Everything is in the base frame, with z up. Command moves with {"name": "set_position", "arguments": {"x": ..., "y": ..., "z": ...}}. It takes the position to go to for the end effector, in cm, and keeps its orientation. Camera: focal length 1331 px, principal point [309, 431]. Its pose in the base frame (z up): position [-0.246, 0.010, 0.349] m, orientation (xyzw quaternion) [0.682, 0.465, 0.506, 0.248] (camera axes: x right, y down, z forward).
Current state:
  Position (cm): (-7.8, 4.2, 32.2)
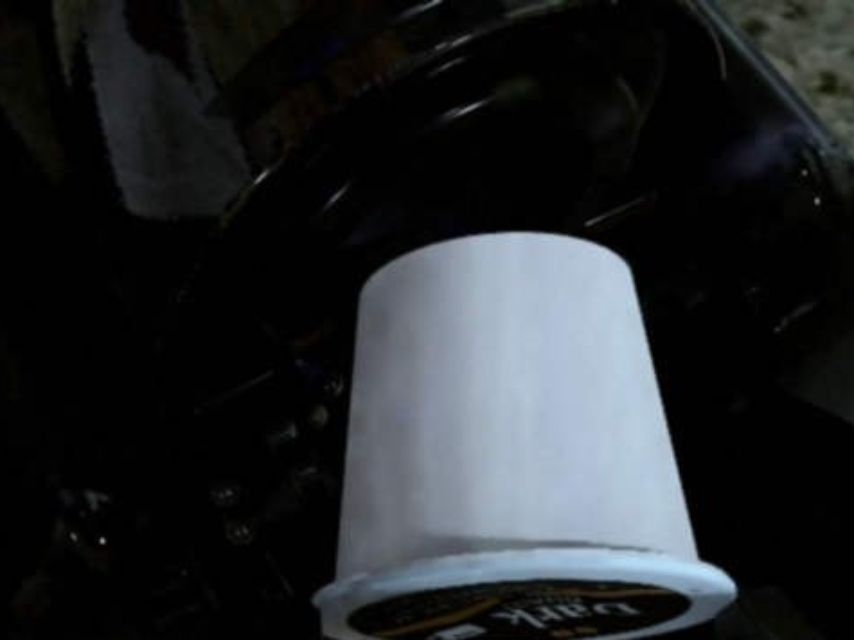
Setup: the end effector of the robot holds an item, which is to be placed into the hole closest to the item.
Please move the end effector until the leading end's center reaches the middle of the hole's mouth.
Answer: {"name": "set_position", "arguments": {"x": -6.3, "y": 4.7, "z": 30.5}}
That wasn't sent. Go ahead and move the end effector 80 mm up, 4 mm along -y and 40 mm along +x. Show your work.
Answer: Now at (-7.8, 4.2, 32.2)
Move by (4.0, -0.4, 8.0)
x: -7.8 + 4.0 = -3.8
y: 4.2 - 0.4 = 3.8
z: 32.2 + 8.0 = 40.2
Answer: {"name": "set_position", "arguments": {"x": -3.8, "y": 3.8, "z": 40.2}}
